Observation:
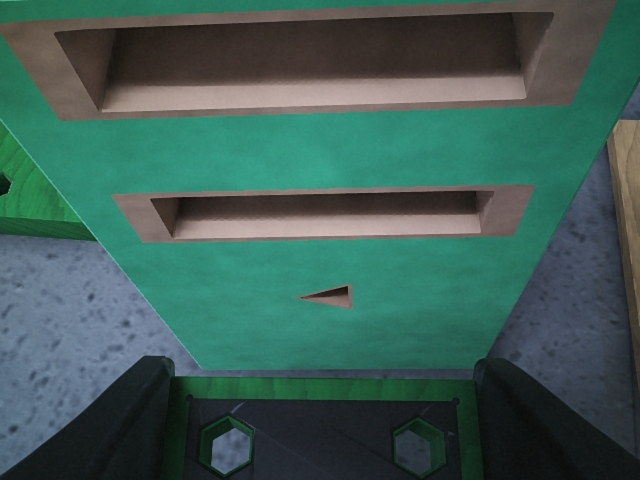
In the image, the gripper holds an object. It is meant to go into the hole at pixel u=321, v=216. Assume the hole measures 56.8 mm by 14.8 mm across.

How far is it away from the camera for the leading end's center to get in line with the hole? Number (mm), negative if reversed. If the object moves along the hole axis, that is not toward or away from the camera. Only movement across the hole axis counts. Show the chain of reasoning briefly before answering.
Leading end at (322, 385), hole at (321, 216)
Gap along the axis ≈ 23.1 mm
Pushed straight in, it lands at (323, 275)
Its miss has a component of 59.0 px farther from the camera
Scale that way ≈ 2.33 px/mm
Offset = 59.0 / 2.33 = 25.3 mm
=> -25.3

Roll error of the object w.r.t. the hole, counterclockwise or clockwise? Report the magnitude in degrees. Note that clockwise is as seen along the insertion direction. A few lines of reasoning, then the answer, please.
Across its leading end, its midline runs from (176, 383) to (467, 386)
Matched to the hole, that would run from (179, 386) to (469, 384)
So it's rolled about 5° clockwise
=> Clockwise, 5 deg

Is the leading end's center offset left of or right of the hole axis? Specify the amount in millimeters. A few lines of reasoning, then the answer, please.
Leading end at (322, 385), hole at (321, 216)
Gap along the axis ≈ 23.1 mm
Pushed straight in, it lands at (323, 275)
Its miss has a component of 2.4 px right
Scale that way ≈ 5.22 px/mm
Offset = 2.4 / 5.22 = 0.5 mm
=> Right, 0.5 mm

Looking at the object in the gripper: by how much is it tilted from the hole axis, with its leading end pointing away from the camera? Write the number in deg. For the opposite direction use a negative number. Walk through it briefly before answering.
If it were straight, the object would be seen about 75° from end-on
It's seen about 78° from end-on
Its tail end leans 78 - 75 = 3° farther from the camera, so its leading end points closer to the camera
=> -3

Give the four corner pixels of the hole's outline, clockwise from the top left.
(148, 197), (495, 189), (480, 233), (172, 238)

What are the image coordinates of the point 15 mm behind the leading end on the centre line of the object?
(322, 467)

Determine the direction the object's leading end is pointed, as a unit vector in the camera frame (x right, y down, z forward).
[0.01, -0.91, 0.41]
